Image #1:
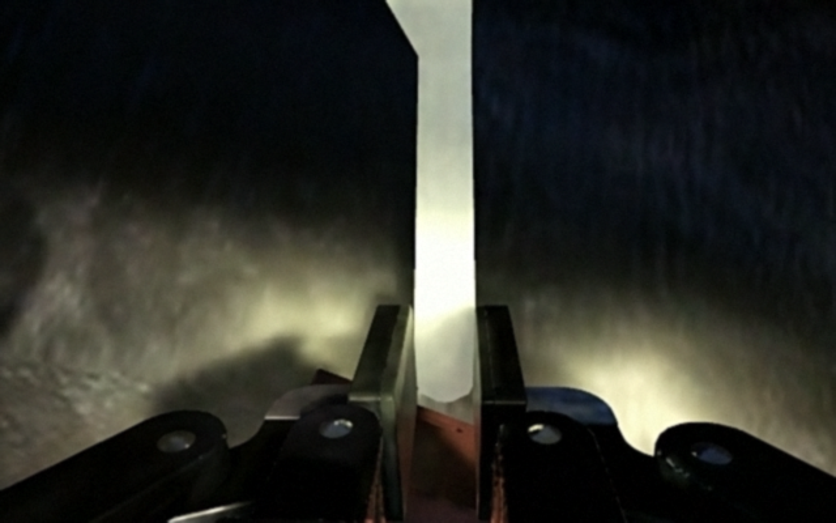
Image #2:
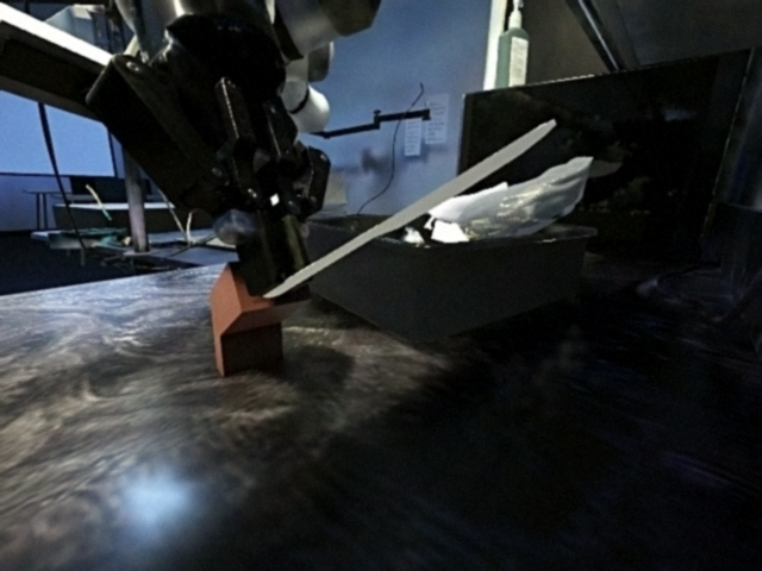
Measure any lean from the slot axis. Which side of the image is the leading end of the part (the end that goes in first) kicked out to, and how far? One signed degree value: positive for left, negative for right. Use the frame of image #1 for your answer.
-22°
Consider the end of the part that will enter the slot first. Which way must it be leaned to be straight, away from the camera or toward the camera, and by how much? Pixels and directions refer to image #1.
Toward the camera, 8°
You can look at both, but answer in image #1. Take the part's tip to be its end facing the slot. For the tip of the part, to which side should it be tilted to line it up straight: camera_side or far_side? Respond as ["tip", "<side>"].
["tip", "camera_side"]
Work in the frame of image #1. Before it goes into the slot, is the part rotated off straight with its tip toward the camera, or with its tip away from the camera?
It's rotated with its tip away from the camera.
